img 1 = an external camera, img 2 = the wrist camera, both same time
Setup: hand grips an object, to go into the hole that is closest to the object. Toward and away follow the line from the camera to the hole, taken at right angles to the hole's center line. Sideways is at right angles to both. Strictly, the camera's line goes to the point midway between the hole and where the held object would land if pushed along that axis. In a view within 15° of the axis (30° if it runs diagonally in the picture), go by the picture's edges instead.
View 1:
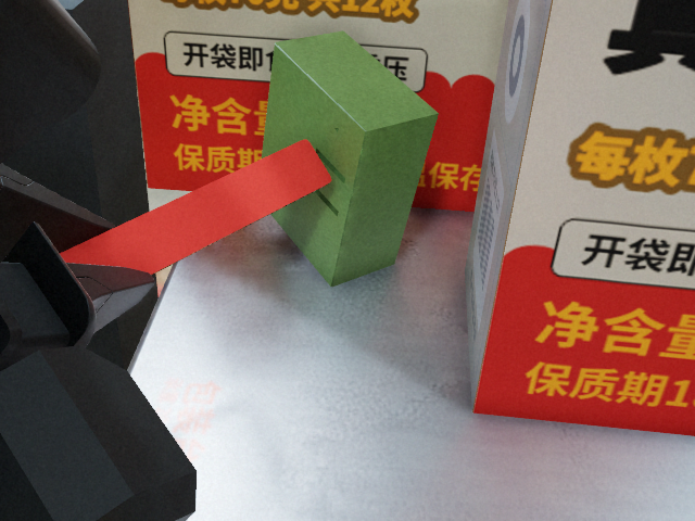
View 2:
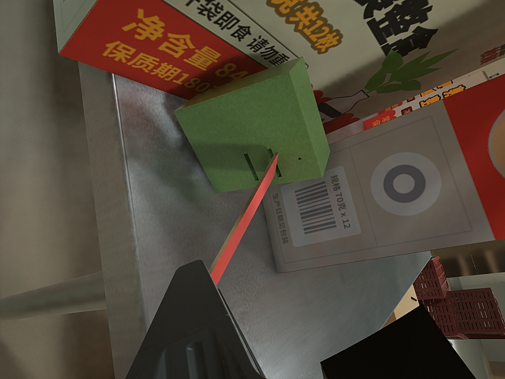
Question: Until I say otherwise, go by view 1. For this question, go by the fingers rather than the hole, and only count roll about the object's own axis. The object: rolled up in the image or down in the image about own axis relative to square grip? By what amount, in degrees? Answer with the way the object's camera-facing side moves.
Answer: Down, 18°

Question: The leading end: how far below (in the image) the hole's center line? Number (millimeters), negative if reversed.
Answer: -3.0

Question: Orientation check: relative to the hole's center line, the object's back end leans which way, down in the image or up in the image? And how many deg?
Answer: Down, 10°

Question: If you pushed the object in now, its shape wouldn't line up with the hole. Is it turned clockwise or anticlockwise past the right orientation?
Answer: It's turned clockwise past it.

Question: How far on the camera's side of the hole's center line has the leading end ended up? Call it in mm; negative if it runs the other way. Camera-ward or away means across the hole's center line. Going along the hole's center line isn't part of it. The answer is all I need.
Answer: 0.4
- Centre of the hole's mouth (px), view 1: (330, 165)
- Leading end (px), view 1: (319, 160)
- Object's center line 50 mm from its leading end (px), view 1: (205, 216)
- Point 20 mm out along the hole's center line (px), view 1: (284, 178)
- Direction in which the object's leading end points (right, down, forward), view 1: [0.76, -0.44, 0.48]
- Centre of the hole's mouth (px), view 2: (274, 163)
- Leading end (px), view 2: (275, 163)
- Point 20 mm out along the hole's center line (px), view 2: (264, 181)
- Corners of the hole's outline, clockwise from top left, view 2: (266, 149), (270, 148), (281, 176), (278, 177)
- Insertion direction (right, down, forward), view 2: [0.33, -0.57, 0.75]
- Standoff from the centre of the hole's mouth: 4.1 mm
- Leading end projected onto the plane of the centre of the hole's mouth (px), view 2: (277, 160)
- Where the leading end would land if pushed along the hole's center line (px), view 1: (328, 157)

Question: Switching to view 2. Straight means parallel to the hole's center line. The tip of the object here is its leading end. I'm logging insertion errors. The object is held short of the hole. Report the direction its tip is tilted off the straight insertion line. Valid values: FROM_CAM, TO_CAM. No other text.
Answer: TO_CAM

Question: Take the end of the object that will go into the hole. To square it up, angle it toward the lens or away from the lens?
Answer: Away from the lens

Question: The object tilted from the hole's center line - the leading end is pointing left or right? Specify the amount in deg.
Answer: 0°
